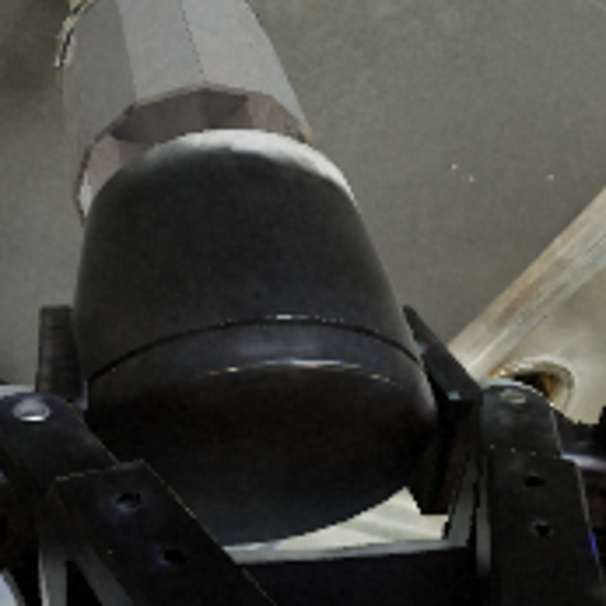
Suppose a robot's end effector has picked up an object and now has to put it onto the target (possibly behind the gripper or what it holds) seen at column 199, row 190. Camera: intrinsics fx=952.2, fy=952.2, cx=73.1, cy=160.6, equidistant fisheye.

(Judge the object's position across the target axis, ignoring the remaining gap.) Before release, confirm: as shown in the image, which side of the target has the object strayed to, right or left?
Right
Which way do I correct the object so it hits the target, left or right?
left
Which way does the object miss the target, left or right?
right
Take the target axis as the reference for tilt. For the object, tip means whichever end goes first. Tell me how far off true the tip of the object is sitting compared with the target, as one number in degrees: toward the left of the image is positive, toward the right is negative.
-6°
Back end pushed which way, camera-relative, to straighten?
Toward the camera.
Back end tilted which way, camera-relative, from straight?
Away from the camera.
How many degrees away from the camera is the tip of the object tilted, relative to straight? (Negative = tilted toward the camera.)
-6°
